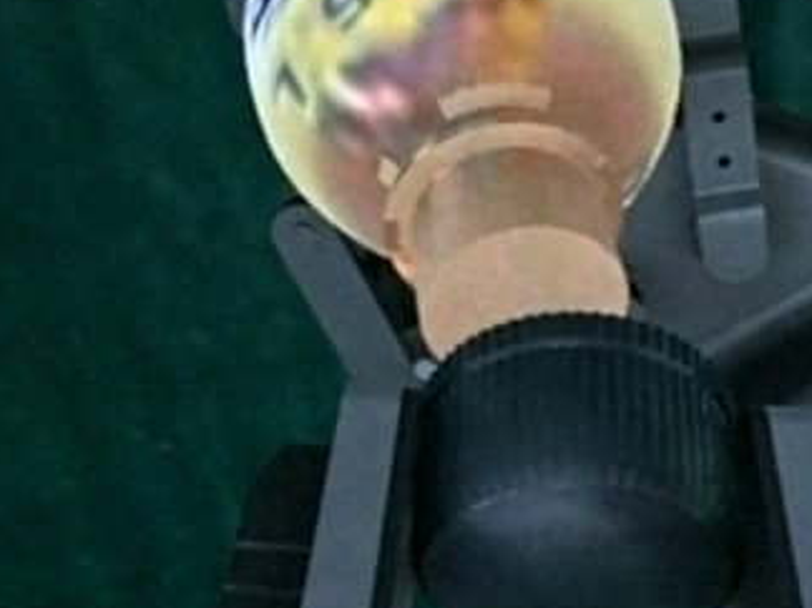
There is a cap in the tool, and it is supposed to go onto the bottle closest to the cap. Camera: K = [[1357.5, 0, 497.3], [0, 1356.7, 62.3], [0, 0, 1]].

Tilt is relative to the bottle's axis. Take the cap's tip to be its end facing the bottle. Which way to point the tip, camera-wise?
Away from the camera.
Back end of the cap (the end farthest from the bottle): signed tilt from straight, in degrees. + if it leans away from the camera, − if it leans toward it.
2°
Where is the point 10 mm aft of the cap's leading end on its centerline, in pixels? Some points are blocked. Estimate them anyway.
(576, 508)
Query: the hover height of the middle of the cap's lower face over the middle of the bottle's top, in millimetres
27.6
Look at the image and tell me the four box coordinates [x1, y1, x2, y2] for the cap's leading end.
[419, 309, 733, 512]
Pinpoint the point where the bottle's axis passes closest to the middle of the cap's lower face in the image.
(569, 498)
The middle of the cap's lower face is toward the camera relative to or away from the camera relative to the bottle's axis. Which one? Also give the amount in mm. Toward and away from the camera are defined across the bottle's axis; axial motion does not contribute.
11.3 mm toward
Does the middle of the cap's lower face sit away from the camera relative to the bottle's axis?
no
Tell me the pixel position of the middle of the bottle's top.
(525, 309)
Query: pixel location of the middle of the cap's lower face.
(575, 418)
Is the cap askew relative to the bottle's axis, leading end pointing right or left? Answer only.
right
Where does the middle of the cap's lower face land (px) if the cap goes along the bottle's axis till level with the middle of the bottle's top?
(528, 232)
